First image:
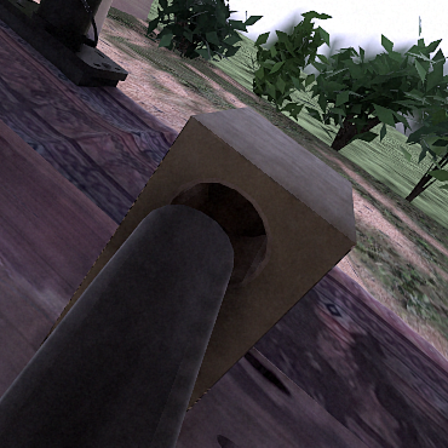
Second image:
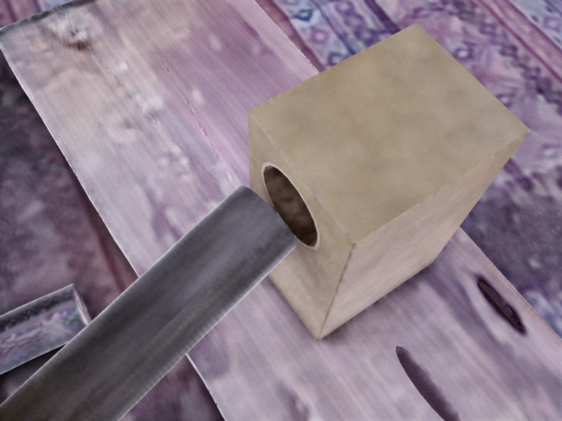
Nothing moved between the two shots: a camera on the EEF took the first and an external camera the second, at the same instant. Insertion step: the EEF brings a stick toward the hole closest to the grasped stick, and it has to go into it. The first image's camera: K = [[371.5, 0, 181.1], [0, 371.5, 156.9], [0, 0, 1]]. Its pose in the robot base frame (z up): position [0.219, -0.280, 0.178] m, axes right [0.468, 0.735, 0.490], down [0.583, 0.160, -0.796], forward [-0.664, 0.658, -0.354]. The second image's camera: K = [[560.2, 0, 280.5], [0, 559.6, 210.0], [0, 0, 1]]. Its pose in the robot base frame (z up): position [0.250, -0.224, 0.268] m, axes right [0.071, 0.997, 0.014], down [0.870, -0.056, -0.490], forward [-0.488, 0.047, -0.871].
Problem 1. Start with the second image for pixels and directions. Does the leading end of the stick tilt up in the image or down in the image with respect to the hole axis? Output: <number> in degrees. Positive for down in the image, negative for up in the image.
-13
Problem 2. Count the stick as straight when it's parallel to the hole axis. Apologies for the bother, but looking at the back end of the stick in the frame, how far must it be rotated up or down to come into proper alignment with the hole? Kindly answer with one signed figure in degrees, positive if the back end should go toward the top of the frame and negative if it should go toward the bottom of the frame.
+13°
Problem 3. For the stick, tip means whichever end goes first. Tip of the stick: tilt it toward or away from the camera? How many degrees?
Away, 3°
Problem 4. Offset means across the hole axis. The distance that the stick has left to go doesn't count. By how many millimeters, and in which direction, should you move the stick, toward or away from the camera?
5.8 mm toward the camera
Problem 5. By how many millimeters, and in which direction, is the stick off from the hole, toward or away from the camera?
5.8 mm away from the camera
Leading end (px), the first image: (183, 249)
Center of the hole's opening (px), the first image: (213, 234)
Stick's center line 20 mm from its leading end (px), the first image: (149, 313)
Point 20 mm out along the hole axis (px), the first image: (178, 272)
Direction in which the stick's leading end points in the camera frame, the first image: [0.31, -0.37, 0.88]
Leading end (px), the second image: (267, 216)
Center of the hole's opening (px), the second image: (289, 206)
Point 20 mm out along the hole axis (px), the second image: (226, 244)
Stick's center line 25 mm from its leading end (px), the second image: (200, 279)
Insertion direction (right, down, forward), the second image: [0.82, -0.49, 0.29]
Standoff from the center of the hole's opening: 5.2 mm
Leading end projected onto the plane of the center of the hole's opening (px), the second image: (282, 207)
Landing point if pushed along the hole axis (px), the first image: (192, 241)
